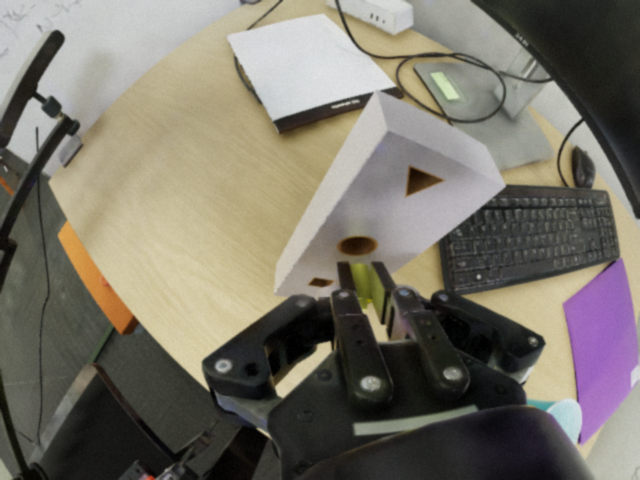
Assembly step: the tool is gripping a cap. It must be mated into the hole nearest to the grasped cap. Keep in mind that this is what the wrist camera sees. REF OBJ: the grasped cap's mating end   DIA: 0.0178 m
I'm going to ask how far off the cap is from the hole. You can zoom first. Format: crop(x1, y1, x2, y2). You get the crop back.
crop(290, 220, 400, 330)
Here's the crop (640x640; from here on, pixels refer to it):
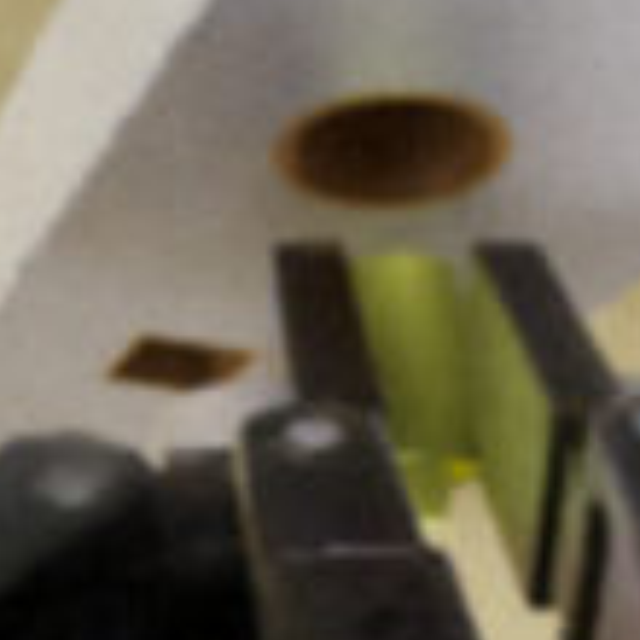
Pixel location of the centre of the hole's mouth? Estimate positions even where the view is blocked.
(393, 154)
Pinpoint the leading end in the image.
(393, 277)
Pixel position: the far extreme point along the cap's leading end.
(394, 300)
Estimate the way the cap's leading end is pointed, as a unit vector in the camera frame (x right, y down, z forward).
[-0.01, -0.89, 0.45]
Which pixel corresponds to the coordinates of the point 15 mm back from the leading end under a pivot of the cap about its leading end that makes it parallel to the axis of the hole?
(399, 405)
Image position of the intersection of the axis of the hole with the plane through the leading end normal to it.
(396, 214)
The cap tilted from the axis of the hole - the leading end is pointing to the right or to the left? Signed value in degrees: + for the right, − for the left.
-1
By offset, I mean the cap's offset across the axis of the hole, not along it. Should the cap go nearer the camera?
Yes
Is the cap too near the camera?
No
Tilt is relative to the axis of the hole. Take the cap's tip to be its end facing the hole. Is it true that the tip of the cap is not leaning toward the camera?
No
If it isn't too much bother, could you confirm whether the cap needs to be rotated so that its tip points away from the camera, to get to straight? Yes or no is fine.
Yes
